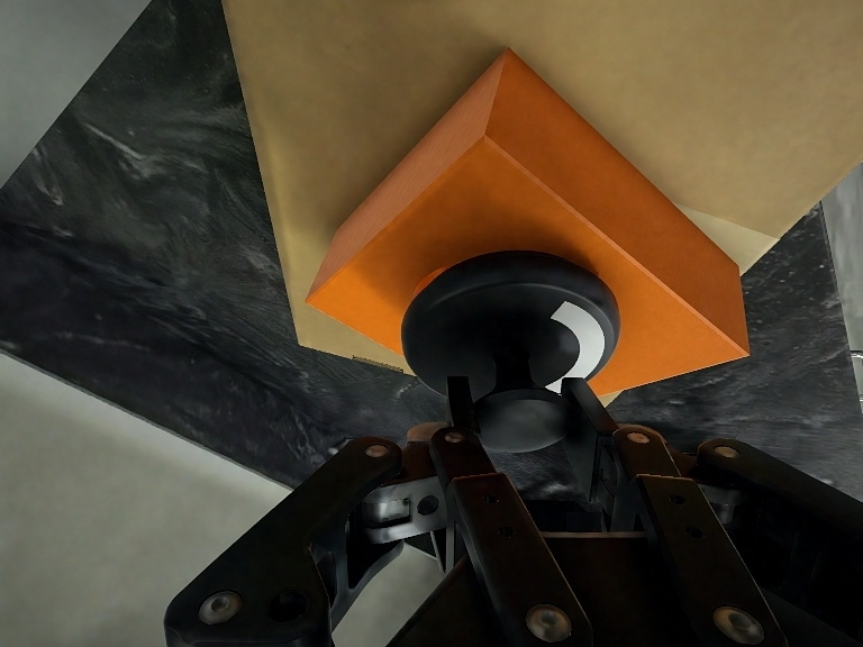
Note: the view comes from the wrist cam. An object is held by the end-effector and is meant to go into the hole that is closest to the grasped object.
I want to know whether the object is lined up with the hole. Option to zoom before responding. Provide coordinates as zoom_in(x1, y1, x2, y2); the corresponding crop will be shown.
zoom_in(360, 80, 770, 490)
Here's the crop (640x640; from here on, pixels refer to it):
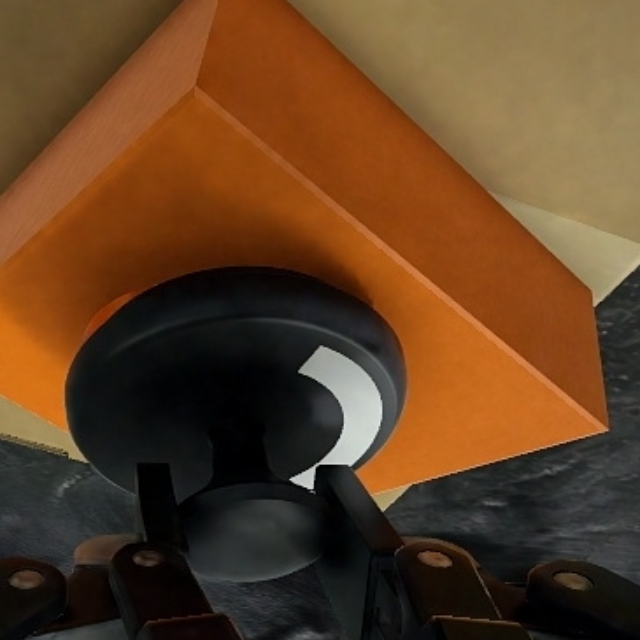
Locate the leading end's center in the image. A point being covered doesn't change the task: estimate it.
(228, 374)
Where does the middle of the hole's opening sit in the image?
(224, 380)
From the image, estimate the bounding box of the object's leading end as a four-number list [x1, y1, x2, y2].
[84, 265, 377, 457]
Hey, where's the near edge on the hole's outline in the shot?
(242, 283)
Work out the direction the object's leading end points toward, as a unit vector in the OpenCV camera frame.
[0.00, -0.76, 0.64]
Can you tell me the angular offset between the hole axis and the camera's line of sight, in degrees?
56 degrees
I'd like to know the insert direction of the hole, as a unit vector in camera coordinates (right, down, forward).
[0.22, -0.82, 0.53]
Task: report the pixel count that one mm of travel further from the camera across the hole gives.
2.2
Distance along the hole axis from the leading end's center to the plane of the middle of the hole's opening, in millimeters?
11 mm
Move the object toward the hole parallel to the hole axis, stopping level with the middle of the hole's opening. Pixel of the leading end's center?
(235, 339)
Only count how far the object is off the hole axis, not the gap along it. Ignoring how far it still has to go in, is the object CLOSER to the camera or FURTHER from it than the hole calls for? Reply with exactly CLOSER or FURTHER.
CLOSER
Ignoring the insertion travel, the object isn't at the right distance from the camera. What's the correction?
Move it farther from the camera.
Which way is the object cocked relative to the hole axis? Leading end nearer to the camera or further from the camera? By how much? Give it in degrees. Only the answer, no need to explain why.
further, 7 degrees
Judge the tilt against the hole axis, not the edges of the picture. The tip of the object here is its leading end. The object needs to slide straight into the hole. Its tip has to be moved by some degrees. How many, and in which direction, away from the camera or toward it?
7 degrees, toward the camera.
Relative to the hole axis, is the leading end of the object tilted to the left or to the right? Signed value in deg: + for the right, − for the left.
-13
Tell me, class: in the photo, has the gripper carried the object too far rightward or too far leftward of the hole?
It has carried it too far rightward.
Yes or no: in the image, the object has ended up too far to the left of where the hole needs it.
No
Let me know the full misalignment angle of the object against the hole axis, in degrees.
15 degrees
